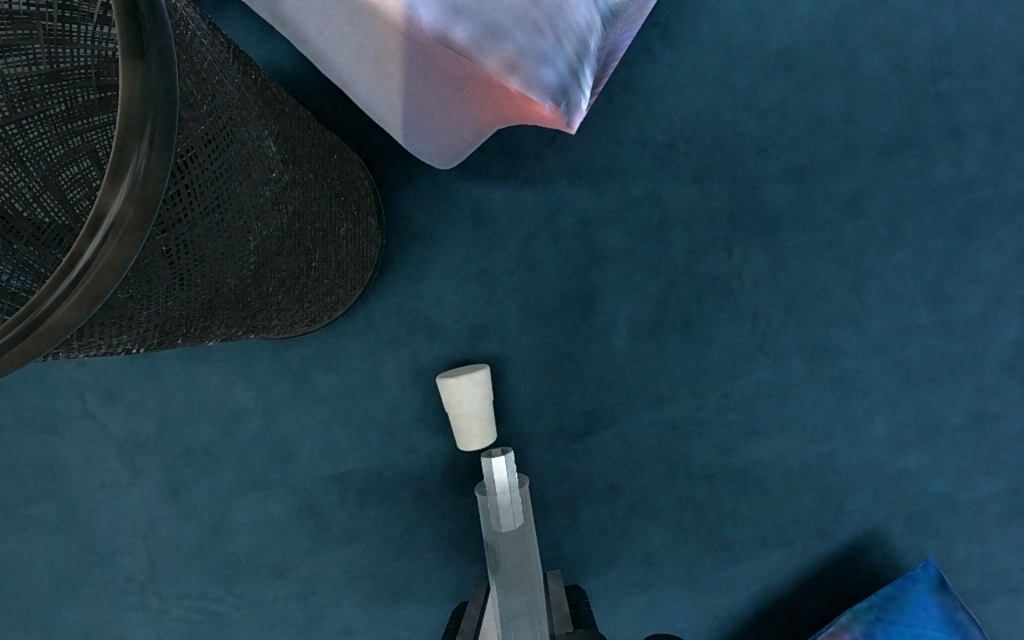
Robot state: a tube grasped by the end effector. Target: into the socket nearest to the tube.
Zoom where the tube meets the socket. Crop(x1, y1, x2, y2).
crop(410, 380, 580, 550)
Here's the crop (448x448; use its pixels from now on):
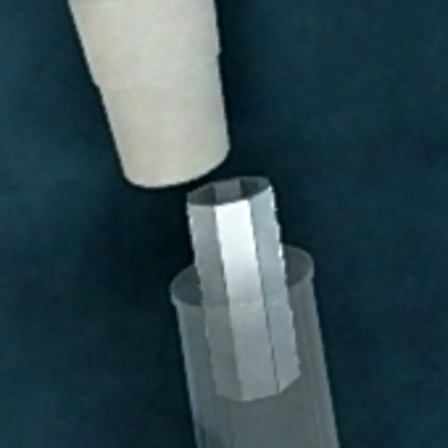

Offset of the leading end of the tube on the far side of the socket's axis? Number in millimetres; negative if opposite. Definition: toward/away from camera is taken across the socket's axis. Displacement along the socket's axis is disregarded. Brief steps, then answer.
Leading end at (228, 190), socket at (178, 163)
Gap along the axis ≈ 4.6 mm
Pushed straight in, it lands at (221, 158)
Its miss has a component of 6.6 px nearer to the camera
Scale that way ≈ 2.76 px/mm
Offset = 6.6 / 2.76 = 2.4 mm
So: -2.4

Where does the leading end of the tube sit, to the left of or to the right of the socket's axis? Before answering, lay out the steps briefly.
Leading end at (228, 190), socket at (178, 163)
Gap along the axis ≈ 4.6 mm
Pushed straight in, it lands at (221, 158)
Its miss has a component of 43.7 px to the right
Scale that way ≈ 7.31 px/mm
Offset = 43.7 / 7.31 = 6.0 mm
So: Right

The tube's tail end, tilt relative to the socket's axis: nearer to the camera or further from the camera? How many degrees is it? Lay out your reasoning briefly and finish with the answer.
Leading end at (228, 190)
30 mm back along its center line: (263, 419)
If it were straight, that would be at (271, 398)
The difference has a component of 19.4 px nearer to the camera
At about 4.96 px/mm, that's 19.4 / 4.96 = 3.9 mm
Its tail end leans asin(3.9 / 30) = 7° that way, so its leading end points further from the camera
So: Nearer, 7°

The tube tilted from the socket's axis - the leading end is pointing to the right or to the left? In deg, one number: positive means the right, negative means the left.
+3

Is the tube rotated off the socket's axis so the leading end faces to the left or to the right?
Right
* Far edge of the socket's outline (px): (175, 146)
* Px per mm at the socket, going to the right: 7.3
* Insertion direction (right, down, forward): [-0.20, -0.98, -0.04]
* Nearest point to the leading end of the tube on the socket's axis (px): (184, 195)
